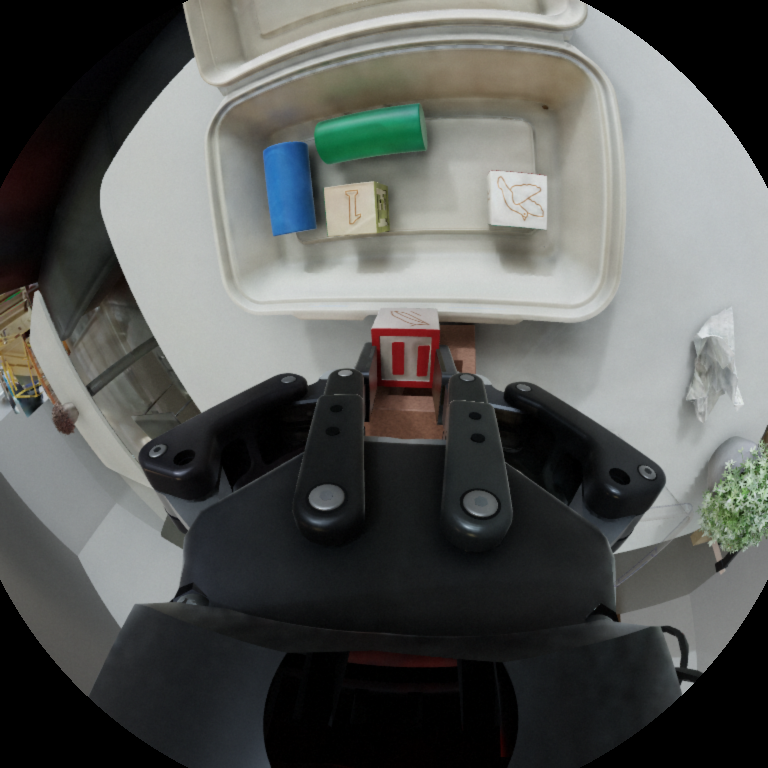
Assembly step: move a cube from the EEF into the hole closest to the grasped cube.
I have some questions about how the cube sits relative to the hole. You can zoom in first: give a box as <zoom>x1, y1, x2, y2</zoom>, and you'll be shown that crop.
<zoom>330, 240, 520, 430</zoom>
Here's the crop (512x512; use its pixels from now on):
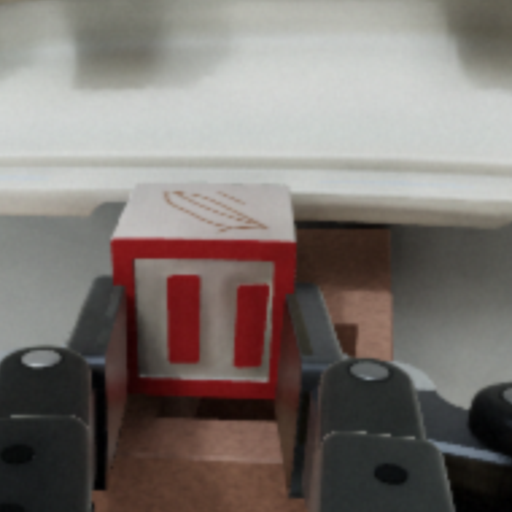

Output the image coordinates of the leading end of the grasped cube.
(208, 355)

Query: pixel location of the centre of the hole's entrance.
(265, 367)

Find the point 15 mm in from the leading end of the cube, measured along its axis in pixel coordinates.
(208, 284)

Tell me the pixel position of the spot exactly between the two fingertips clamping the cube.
(204, 331)

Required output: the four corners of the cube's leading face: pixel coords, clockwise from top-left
(141, 317), (283, 321), (287, 400), (119, 394)

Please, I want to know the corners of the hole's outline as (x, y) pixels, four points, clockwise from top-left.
(195, 322), (357, 324), (351, 424), (156, 417)

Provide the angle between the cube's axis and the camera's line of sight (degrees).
60

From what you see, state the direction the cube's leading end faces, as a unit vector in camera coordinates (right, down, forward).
[0.04, 0.85, 0.53]

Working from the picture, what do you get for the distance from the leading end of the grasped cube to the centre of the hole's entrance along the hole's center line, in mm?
3.7

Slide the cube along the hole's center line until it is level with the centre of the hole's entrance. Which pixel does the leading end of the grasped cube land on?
(210, 371)

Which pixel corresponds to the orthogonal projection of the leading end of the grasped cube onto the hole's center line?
(263, 351)

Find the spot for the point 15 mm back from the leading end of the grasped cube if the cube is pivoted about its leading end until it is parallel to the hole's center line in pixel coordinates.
(200, 285)

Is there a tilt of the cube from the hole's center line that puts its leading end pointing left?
Yes

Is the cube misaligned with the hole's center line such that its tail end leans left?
No

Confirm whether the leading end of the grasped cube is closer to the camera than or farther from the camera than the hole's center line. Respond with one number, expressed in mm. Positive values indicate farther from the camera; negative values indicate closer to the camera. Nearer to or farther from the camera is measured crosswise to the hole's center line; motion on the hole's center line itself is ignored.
+0.5

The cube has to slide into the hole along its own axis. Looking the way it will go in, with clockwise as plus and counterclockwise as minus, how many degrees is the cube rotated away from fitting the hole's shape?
-8°

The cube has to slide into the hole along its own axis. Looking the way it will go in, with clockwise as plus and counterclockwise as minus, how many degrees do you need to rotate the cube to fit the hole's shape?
+8°

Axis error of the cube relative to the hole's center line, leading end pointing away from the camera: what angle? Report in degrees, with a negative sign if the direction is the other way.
-1

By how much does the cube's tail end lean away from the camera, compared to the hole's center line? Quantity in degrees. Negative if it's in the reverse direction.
+1

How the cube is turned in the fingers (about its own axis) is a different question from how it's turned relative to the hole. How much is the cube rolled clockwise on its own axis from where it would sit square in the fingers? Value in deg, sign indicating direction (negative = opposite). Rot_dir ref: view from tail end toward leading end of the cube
+3
